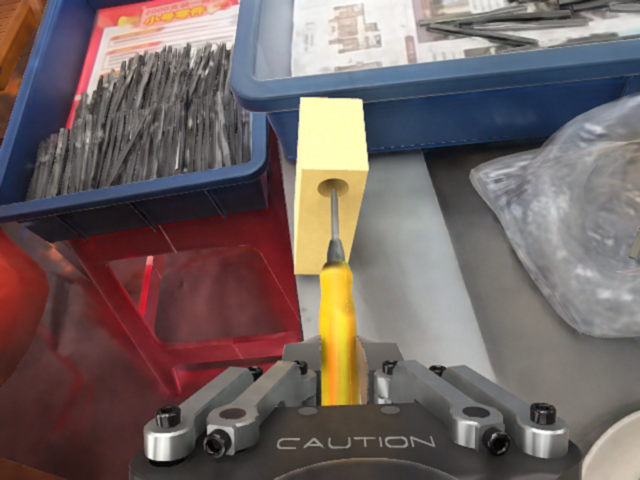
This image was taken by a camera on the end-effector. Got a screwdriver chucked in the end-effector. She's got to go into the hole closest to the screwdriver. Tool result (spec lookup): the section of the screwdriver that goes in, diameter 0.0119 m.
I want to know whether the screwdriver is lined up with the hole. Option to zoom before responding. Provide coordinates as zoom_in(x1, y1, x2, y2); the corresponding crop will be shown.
zoom_in(260, 140, 390, 270)
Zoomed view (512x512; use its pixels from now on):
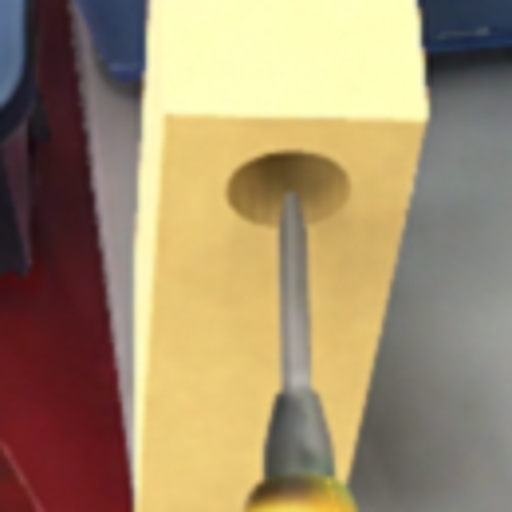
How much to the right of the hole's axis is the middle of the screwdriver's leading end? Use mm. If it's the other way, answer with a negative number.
0.3
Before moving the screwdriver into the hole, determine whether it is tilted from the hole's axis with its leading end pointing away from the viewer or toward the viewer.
toward
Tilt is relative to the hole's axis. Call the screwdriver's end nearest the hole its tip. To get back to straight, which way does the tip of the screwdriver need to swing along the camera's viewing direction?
Away from the camera
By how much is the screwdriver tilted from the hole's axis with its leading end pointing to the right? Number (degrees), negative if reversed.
1
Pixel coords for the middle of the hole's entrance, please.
[288, 190]
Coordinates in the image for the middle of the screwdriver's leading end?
[291, 195]
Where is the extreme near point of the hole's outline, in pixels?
[286, 151]
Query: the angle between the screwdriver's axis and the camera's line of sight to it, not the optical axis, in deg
59
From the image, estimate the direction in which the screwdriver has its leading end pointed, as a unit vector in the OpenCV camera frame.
[-0.01, -0.90, 0.44]
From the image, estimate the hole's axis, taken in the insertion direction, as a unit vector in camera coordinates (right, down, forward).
[-0.03, -0.84, 0.54]
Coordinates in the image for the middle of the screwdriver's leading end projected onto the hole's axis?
[289, 199]
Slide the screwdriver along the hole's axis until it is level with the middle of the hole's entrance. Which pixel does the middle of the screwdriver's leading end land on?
[290, 185]
